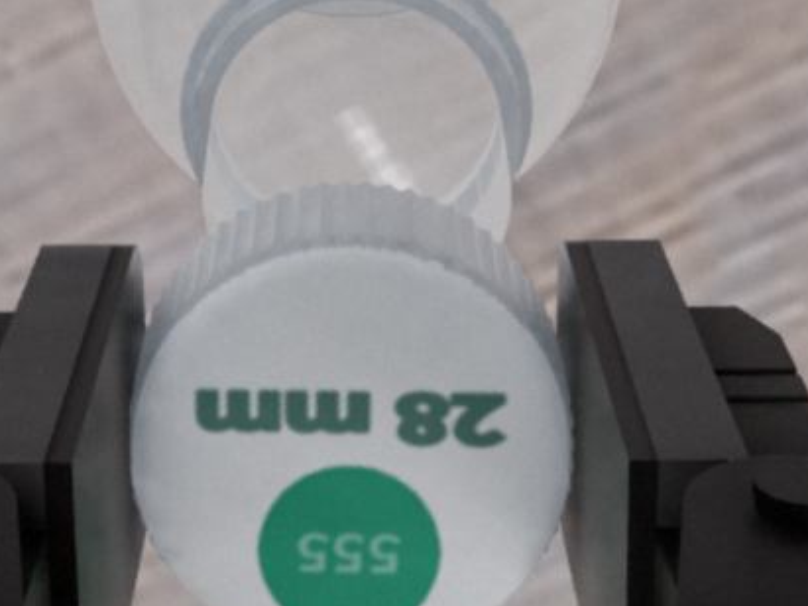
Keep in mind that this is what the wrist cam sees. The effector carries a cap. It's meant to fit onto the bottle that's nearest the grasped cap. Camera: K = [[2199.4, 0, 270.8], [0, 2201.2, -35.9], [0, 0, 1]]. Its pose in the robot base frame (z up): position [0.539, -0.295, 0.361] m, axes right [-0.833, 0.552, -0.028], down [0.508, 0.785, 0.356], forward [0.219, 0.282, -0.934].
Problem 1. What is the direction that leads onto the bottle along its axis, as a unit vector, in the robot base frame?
[0.00, 0.00, -1.00]
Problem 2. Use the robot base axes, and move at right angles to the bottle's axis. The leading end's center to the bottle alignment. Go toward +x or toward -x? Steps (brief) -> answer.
Move to the right ≈ 0.7 mm, along [-0.85, 0.53, 0.00]
Move further from the camera ≈ -1.6 mm, along [0.53, 0.85, 0.00]
x: 0.7 × -0.85 + -1.6 × 0.53 = -1.4 mm
Answer: -x
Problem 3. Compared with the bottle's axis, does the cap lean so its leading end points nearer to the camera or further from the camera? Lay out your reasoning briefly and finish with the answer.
Leading end at (349, 384)
10 mm back along its center line: (350, 435)
If it were straight, that would be at (350, 461)
The difference has a component of 24.7 px nearer to the camera
At about 12.46 px/mm, that's 24.7 / 12.46 = 2.0 mm
Its rear end leans asin(2.0 / 10) = 12° that way, so its leading end points further from the camera
Answer: further
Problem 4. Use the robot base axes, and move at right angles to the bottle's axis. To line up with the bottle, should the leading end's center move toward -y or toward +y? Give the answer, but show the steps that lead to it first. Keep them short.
Move to the right ≈ 0.7 mm, along [-0.85, 0.53, 0.00]
Move further from the camera ≈ -1.6 mm, along [0.53, 0.85, 0.00]
y: 0.7 × 0.53 + -1.6 × 0.85 = -1.0 mm
Answer: -y
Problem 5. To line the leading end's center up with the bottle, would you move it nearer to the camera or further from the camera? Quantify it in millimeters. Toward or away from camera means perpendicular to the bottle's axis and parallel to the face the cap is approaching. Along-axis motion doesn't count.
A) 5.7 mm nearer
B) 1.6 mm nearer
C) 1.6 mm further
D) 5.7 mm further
B
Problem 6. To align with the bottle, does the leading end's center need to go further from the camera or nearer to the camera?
nearer
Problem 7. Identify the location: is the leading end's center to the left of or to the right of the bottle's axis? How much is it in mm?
left, 0.7 mm
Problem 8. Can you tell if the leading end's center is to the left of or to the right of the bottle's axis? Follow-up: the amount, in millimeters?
left, 0.7 mm
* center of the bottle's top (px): (356, 198)
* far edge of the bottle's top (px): (358, 335)
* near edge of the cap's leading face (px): (347, 178)
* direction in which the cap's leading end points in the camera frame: [0.03, -0.16, 0.99]
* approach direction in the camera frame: [0.03, -0.36, 0.93]
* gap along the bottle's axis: 26.6 mm
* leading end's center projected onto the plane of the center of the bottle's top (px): (348, 215)
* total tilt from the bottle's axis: 11°
